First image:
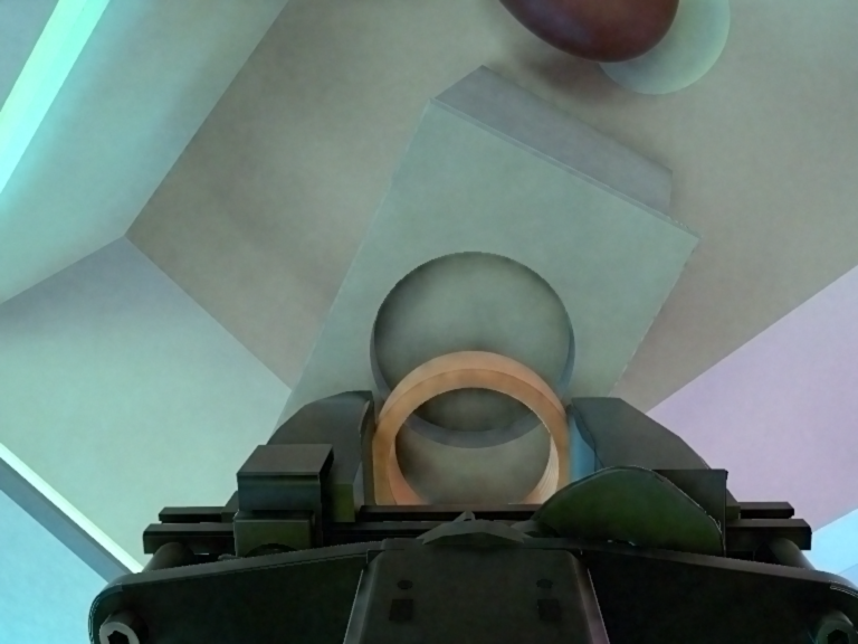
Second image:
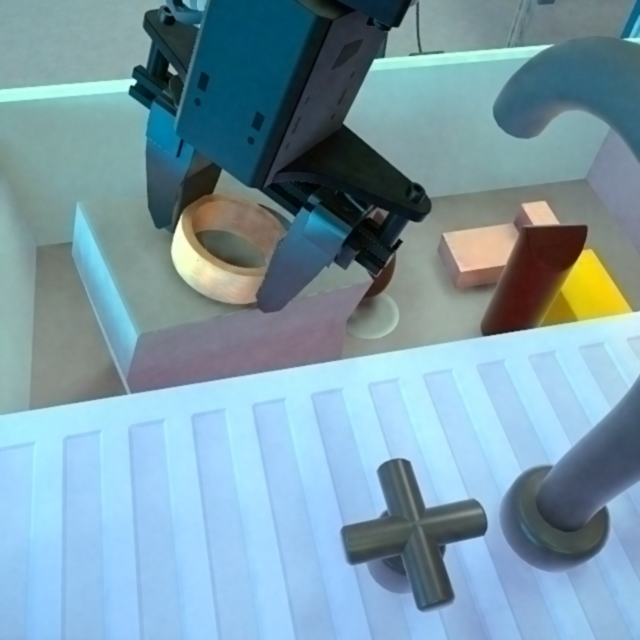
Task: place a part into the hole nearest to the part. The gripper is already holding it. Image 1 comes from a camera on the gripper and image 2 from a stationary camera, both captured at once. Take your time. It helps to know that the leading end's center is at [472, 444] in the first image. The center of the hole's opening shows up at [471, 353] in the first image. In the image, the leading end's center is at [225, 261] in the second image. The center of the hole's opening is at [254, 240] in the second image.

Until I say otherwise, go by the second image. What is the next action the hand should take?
Swing the part's tail end 3.9° towards the camera, pivoting on its leading end. Move the part 6.9 mm right and 17.9 mm away from the camera. Then slide it straight in.
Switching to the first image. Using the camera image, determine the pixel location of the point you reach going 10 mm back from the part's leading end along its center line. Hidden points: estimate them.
[472, 461]
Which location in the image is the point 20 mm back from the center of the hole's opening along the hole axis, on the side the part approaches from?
[473, 385]
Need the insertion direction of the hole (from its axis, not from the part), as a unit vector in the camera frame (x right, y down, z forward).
[0.03, -0.26, 0.97]
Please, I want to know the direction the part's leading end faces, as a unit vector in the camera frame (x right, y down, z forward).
[0.04, -0.19, 0.98]
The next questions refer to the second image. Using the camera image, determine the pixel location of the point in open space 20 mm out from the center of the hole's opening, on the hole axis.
[270, 203]
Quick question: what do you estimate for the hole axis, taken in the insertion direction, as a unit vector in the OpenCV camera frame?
[-0.36, 0.57, 0.74]
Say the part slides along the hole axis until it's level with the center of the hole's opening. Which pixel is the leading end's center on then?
[224, 264]
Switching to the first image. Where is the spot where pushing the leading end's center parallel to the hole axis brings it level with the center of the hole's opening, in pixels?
[472, 441]
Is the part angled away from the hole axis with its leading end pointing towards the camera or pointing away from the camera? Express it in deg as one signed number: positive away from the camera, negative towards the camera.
4.0
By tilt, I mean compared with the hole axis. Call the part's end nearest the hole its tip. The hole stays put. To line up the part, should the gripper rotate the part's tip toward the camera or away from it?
Rotate the tip 4.0° toward the camera.
